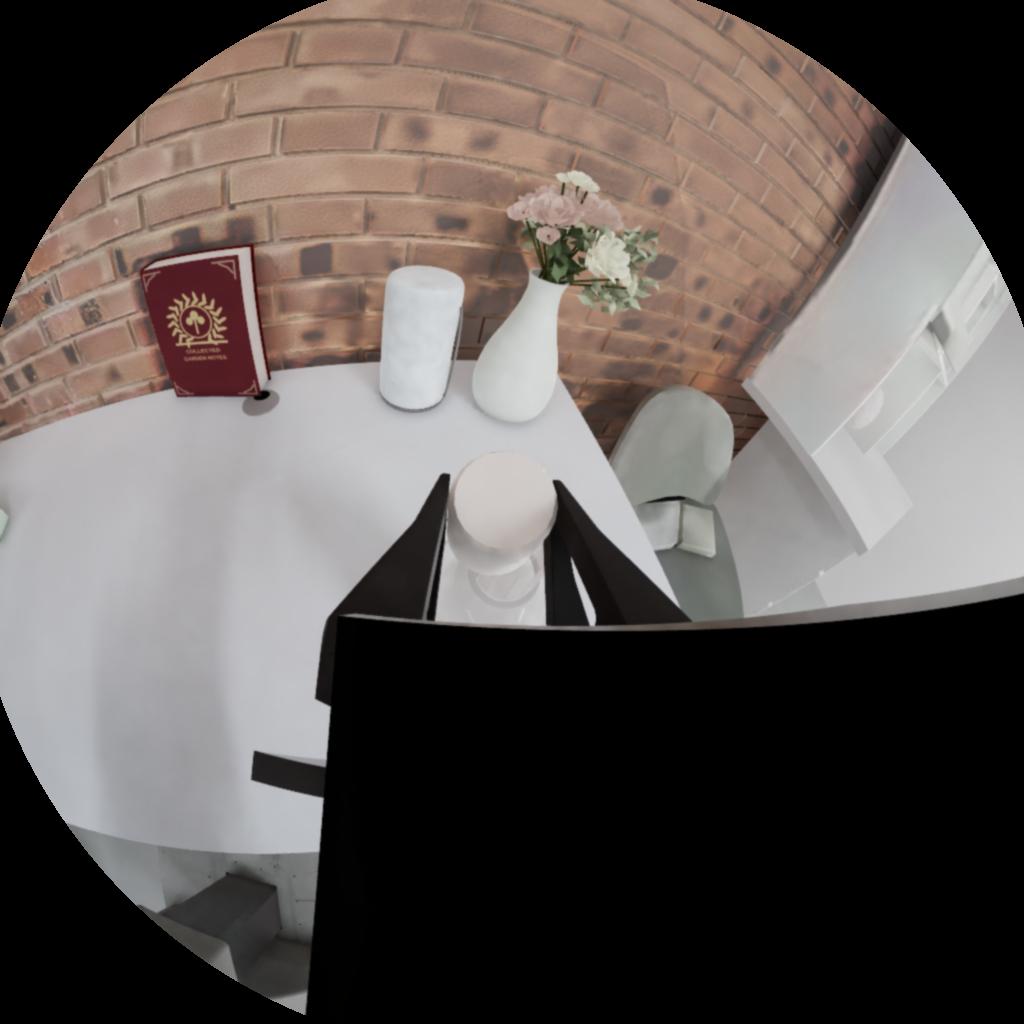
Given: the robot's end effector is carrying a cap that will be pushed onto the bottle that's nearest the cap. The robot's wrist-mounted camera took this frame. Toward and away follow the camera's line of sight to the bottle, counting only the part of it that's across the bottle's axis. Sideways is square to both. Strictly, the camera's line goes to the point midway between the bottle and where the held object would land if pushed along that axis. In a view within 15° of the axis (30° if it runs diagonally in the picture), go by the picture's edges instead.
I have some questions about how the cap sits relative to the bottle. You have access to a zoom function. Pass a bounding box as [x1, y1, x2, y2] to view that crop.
[350, 440, 590, 680]
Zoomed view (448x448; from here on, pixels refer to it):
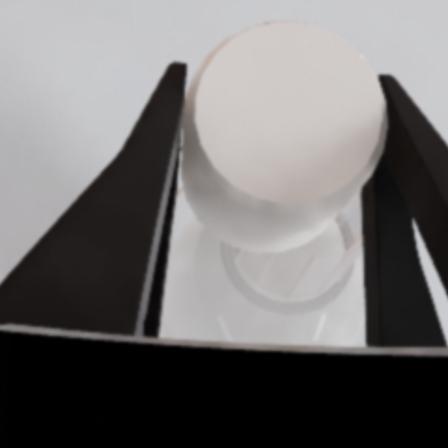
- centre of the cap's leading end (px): [268, 164]
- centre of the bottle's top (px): [317, 196]
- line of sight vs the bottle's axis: 33.6°
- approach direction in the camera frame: [-0.26, 0.55, 0.79]
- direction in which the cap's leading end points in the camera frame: [-0.17, 0.35, 0.92]
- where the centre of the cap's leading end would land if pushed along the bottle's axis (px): [252, 201]
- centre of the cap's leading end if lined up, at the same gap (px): [337, 160]

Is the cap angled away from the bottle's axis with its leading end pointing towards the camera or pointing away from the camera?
away

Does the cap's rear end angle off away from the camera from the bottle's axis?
no

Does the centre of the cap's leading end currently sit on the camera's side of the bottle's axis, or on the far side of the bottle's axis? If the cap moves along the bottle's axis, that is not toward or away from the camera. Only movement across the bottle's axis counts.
camera's side
